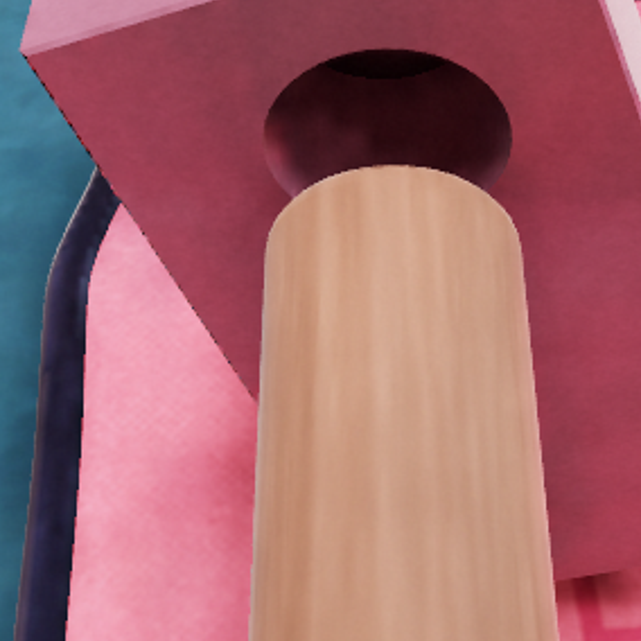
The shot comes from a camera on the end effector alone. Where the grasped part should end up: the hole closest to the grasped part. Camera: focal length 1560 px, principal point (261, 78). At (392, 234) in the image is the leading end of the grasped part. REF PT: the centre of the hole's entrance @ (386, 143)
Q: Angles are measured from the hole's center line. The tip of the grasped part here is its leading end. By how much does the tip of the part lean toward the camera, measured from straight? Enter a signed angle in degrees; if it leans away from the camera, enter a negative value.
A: 5.0°
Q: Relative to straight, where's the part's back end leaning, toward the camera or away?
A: It's leaning away from the camera.
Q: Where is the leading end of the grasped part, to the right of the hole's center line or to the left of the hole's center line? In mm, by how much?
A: Right, 0.4 mm
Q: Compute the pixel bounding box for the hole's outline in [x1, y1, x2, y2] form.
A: [262, 49, 511, 228]
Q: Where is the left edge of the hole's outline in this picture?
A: (262, 145)
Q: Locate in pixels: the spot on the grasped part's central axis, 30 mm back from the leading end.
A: (399, 512)
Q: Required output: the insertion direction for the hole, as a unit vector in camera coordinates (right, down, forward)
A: [0.05, -0.66, 0.75]
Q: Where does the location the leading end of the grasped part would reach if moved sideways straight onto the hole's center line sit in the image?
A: (388, 230)
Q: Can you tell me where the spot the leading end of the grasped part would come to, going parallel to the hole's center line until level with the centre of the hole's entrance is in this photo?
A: (390, 147)
